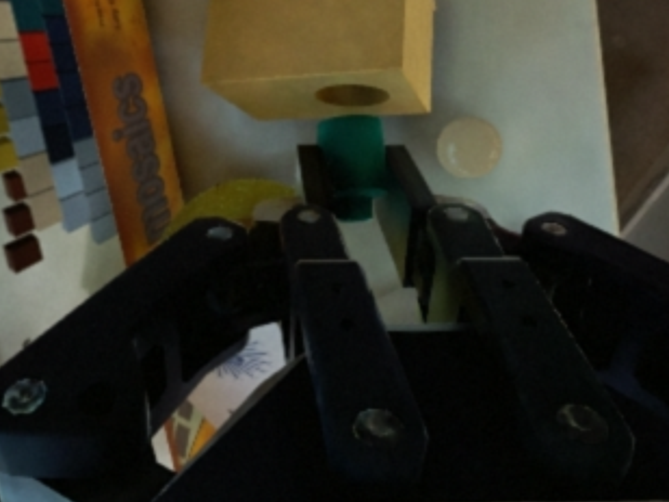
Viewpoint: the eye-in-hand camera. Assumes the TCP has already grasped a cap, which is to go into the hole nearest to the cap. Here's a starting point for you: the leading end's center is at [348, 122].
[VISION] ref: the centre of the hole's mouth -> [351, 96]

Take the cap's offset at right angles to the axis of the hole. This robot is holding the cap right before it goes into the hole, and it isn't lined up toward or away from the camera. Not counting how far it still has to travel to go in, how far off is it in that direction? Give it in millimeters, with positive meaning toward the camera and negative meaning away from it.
-6 mm
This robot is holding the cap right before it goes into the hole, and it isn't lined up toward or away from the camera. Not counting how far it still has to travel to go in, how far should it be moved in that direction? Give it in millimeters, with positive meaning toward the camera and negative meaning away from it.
+6 mm
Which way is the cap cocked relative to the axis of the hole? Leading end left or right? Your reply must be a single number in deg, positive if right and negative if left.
-6
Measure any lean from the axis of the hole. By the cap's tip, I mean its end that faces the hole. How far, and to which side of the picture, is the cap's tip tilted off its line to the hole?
6° to the left
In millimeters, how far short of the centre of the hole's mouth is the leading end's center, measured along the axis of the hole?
6 mm
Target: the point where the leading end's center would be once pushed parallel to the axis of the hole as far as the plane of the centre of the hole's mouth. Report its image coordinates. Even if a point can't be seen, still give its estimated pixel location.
[349, 102]
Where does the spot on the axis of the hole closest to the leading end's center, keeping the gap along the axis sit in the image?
[350, 116]
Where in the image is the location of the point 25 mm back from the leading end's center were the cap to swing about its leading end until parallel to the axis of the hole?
[343, 211]
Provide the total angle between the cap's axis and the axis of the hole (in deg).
6°
